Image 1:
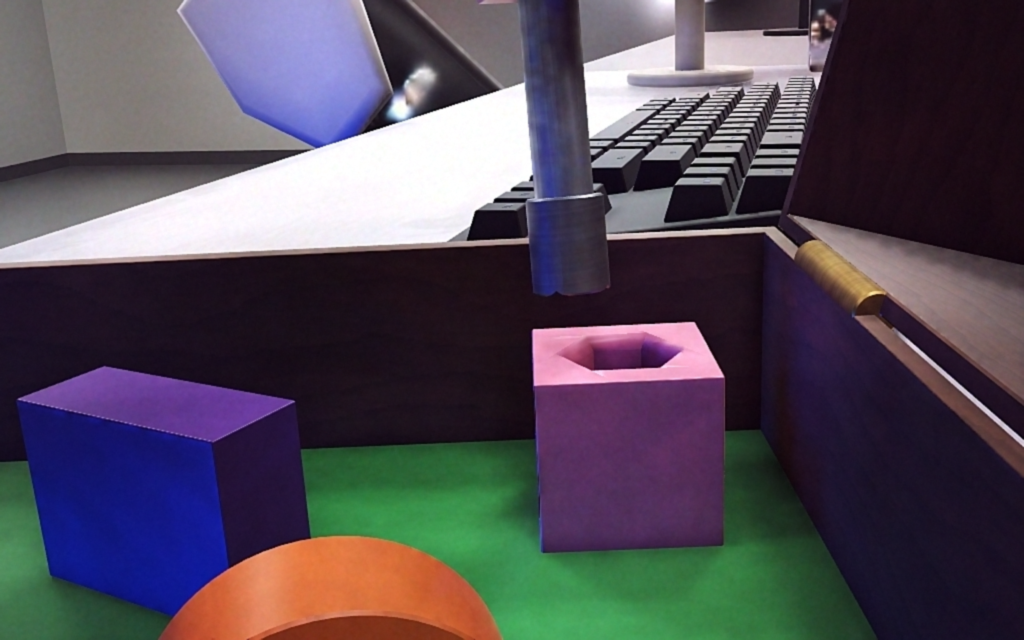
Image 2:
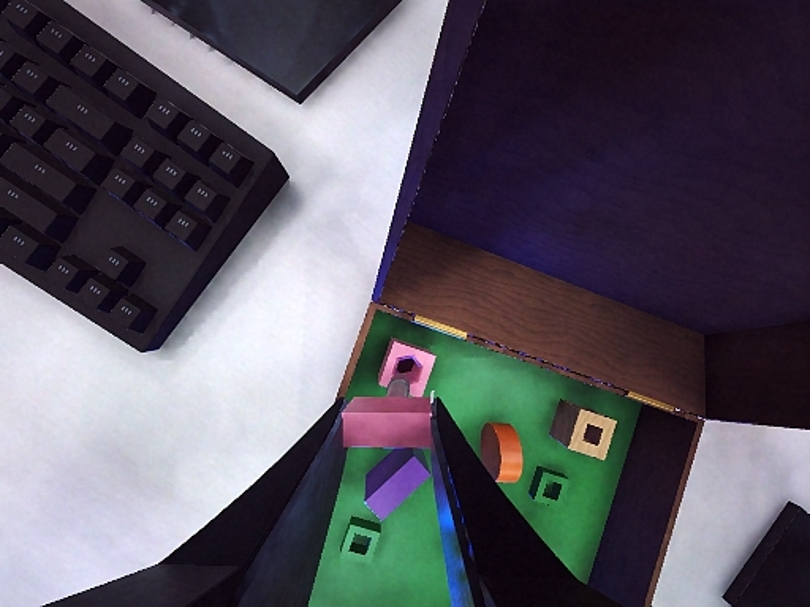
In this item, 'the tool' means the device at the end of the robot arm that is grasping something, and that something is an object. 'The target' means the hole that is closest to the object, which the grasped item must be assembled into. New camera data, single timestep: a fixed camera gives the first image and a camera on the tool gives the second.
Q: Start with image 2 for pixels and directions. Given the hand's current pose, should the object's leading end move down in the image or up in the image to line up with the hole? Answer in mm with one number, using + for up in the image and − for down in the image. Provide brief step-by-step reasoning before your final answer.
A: Leading end at [400, 383], hole at [407, 370]
Gap along the axis ≈ 8.6 mm
Pushed straight in, it lands at [398, 379]
Its miss has a component of 9.2 px down in the image
Scale that way ≈ 1.76 px/mm
Offset = 9.2 / 1.76 = 5.2 mm
=> 5.2

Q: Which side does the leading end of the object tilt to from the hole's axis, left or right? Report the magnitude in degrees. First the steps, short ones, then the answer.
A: Leading end at [400, 383]
50 mm back along its center line: [390, 417]
If it were straight, that would be at [411, 418]
The difference has a component of 20.7 px left
At about 2.7 px/mm, that's 20.7 / 2.7 = 7.7 mm
Its rear end leans asin(7.7 / 50) = 9° that way, so its leading end points right
=> right, 9°

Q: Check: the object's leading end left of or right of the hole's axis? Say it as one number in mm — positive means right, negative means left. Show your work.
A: Leading end at [400, 383], hole at [407, 370]
Gap along the axis ≈ 8.6 mm
Pushed straight in, it lands at [398, 379]
Its miss has a component of 9.0 px left
Scale that way ≈ 1.75 px/mm
Offset = 9.0 / 1.75 = 5.1 mm
=> -5.1

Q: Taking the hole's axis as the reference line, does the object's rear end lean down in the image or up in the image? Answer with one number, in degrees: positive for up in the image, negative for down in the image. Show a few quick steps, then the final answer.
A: Leading end at [400, 383]
50 mm back along its center line: [390, 417]
If it were straight, that would be at [411, 418]
The difference has a component of 1.3 px up in the image
At about 2.73 px/mm, that's 1.3 / 2.73 = 0.5 mm
Its rear end leans asin(0.5 / 50) = 1° that way, so its leading end points down in the image
=> 1
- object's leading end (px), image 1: [572, 291]
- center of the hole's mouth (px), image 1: [620, 350]
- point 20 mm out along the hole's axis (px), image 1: [617, 216]
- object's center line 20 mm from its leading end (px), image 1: [560, 154]
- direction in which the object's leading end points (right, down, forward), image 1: [0.09, 0.99, 0.14]
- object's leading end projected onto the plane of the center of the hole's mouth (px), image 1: [574, 346]
